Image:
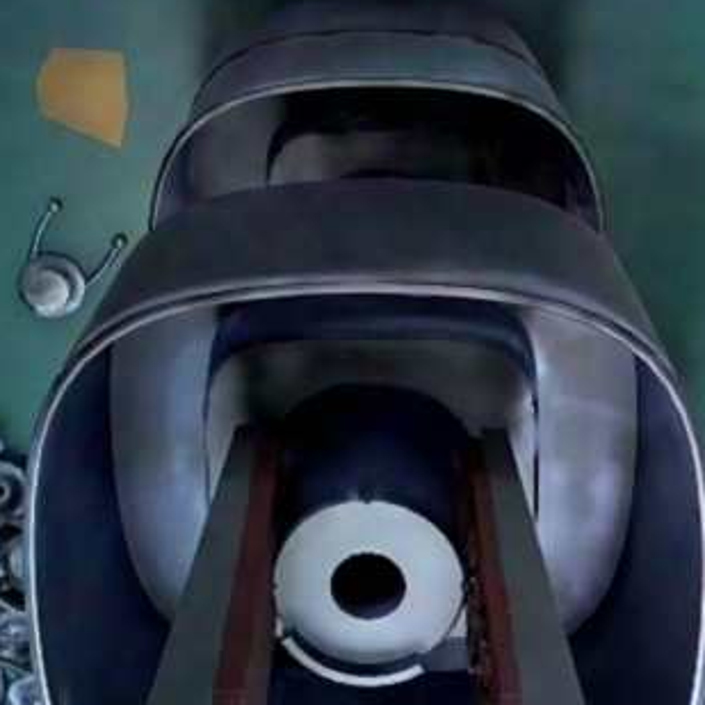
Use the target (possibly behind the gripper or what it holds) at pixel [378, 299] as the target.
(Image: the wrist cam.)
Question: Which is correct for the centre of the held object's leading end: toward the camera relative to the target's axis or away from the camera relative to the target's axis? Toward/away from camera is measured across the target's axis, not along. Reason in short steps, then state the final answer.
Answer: Leading end at (372, 439), target at (378, 299)
Gap along the axis ≈ 43.7 mm
Pushed straight on, it lands at (371, 322)
Its miss has a component of 22.5 px away from the camera
Scale that way ≈ 5.18 px/mm
Offset = 22.5 / 5.18 = 4.3 mm
Answer: away
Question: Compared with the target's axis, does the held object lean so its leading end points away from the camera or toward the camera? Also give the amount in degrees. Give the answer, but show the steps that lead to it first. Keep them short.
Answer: If it were straight, the held object would be seen about 28° from end-on
It's seen about 28° from end-on
Its tail end leans 28 - 28 = 0°
Answer: 0°
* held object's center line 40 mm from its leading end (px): (367, 597)
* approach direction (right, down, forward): [0.01, -0.26, 0.97]
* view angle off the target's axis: 22°
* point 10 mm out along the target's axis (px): (378, 321)
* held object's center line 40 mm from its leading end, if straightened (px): (374, 600)
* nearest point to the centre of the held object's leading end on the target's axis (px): (381, 412)
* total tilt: 1°
